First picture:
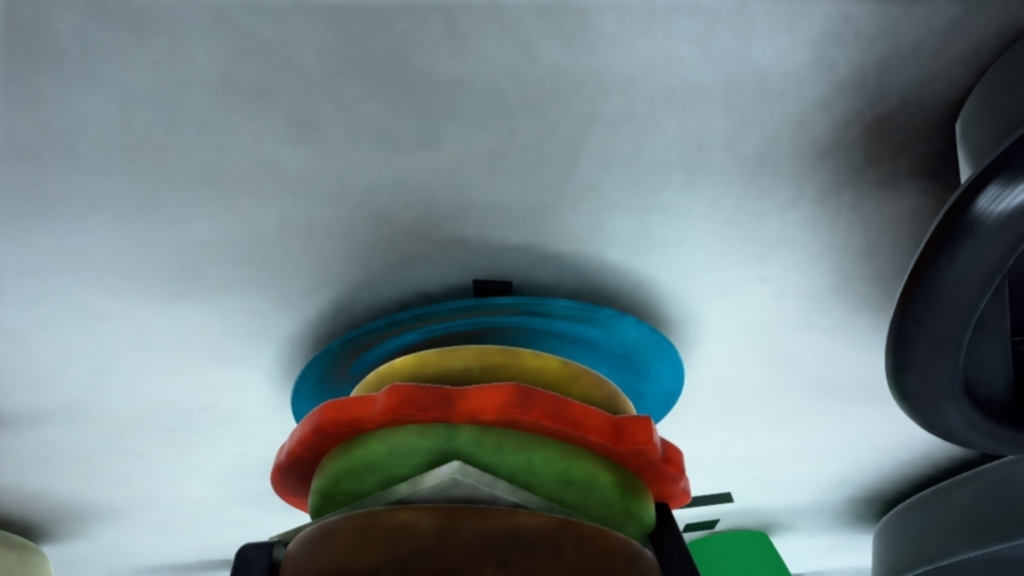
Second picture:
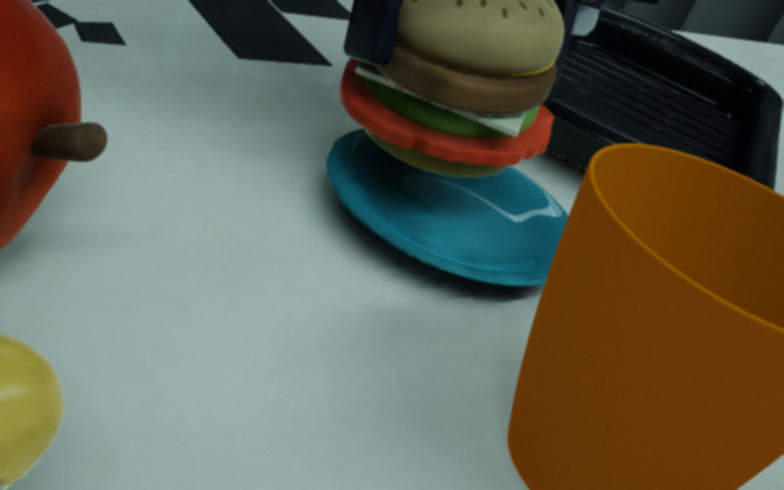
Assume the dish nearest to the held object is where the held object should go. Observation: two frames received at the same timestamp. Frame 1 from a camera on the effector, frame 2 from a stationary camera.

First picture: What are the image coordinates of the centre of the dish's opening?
(492, 413)
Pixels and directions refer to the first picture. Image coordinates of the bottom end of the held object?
(491, 413)
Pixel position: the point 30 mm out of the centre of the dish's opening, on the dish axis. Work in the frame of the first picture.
(500, 534)
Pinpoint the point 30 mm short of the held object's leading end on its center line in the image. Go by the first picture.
(483, 563)
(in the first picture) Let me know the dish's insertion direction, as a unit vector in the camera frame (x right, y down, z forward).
[-0.08, -0.80, 0.60]
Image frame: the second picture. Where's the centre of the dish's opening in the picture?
(457, 196)
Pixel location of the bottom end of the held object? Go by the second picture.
(436, 137)
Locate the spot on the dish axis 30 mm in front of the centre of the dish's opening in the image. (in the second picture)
(488, 125)
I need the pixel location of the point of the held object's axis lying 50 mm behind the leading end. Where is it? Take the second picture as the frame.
(474, 11)
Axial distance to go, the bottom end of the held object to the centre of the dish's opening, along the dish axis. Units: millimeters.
11.0 mm
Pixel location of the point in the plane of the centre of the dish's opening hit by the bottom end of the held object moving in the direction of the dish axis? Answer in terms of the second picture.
(426, 162)
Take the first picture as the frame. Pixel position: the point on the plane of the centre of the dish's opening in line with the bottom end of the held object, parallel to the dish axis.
(488, 369)
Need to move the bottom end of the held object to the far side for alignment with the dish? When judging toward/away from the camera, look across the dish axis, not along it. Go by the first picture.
Yes
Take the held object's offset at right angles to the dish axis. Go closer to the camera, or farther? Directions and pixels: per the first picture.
Farther.
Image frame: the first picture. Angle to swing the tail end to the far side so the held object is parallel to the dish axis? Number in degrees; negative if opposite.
1
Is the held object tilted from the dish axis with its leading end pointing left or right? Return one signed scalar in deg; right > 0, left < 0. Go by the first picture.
6
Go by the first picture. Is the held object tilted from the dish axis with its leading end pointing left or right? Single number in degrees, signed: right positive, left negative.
6
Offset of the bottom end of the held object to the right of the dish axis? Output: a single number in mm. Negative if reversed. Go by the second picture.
-15.6
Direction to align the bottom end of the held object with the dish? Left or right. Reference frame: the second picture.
Right
